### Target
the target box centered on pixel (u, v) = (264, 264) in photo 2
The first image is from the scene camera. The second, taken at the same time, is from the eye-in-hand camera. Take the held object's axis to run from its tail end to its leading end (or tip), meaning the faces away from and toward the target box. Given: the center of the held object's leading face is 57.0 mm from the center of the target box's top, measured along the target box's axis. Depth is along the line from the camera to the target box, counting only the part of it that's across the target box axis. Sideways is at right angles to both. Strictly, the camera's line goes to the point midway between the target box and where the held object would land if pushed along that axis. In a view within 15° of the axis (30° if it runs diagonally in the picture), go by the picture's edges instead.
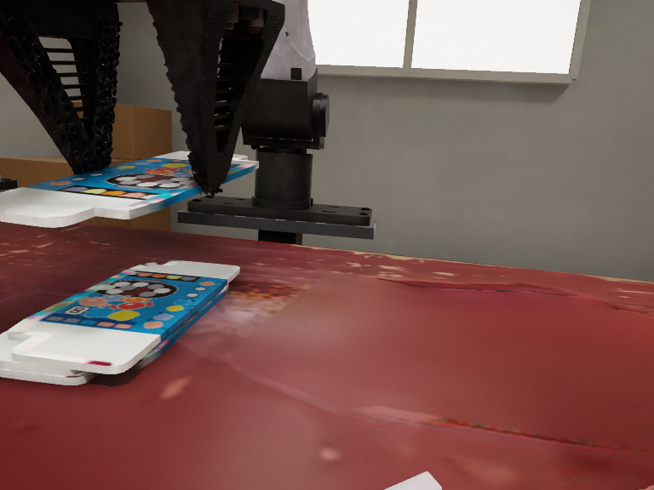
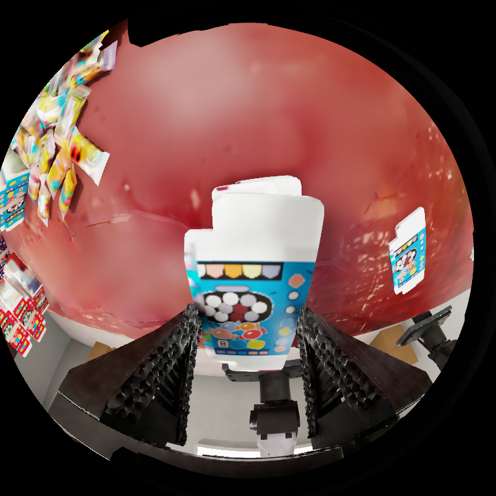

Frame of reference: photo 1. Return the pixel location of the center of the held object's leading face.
(154,181)
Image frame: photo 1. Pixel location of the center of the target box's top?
(141,296)
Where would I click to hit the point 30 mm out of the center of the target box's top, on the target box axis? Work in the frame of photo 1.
(139,235)
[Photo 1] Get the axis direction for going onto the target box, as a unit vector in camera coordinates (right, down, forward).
[-0.06, 0.97, 0.22]
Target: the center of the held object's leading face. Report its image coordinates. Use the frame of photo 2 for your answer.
(248,317)
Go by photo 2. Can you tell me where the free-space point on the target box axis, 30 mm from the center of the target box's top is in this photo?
(266,290)
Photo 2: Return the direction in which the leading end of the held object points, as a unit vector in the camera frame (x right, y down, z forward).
[0.01, -0.43, 0.90]
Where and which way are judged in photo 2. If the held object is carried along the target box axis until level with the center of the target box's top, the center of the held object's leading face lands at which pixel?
(249,258)
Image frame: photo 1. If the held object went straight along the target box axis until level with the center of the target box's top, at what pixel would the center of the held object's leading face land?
(156,303)
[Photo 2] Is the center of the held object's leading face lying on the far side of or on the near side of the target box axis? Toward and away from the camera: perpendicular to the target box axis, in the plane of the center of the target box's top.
Near side
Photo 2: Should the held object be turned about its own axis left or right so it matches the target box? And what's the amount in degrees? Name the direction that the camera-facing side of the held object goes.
Left, 9°
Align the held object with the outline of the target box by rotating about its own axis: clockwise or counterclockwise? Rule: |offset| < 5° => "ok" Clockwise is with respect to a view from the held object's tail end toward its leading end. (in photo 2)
Counterclockwise
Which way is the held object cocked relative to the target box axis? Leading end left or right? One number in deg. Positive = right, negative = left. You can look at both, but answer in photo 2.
-1
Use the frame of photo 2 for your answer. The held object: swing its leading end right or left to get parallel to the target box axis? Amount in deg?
Right, 1°
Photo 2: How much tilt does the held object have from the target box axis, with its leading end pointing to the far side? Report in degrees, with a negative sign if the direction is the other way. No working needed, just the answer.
7
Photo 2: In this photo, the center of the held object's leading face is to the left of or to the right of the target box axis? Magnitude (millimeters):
Left, 12.0 mm
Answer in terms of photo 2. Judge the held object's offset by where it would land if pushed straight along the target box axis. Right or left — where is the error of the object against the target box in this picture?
Left
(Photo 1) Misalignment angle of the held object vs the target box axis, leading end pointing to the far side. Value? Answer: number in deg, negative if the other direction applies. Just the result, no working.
6
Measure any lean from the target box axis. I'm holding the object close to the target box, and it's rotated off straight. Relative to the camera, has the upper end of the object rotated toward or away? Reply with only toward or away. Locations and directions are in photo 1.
toward
